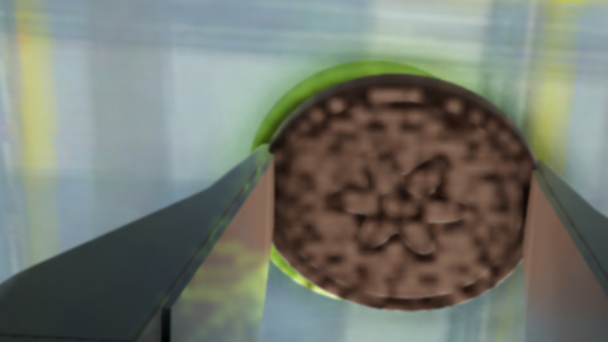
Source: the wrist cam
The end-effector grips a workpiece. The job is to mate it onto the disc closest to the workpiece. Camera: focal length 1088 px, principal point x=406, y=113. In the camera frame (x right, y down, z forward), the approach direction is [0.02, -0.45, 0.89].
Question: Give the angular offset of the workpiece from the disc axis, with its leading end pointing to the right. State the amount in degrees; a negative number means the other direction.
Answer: 0.7
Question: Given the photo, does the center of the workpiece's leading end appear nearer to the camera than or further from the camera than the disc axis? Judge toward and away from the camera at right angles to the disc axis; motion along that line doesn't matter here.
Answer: nearer
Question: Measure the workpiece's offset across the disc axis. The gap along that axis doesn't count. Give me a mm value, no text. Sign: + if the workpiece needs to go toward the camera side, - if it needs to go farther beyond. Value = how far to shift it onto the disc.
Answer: -3
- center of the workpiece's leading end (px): x=400, y=187
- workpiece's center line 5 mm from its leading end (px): x=399, y=202
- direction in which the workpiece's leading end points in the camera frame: [0.03, -0.45, 0.89]
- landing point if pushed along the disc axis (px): x=401, y=183
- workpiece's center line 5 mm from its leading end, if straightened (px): x=400, y=203
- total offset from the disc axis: 6 mm
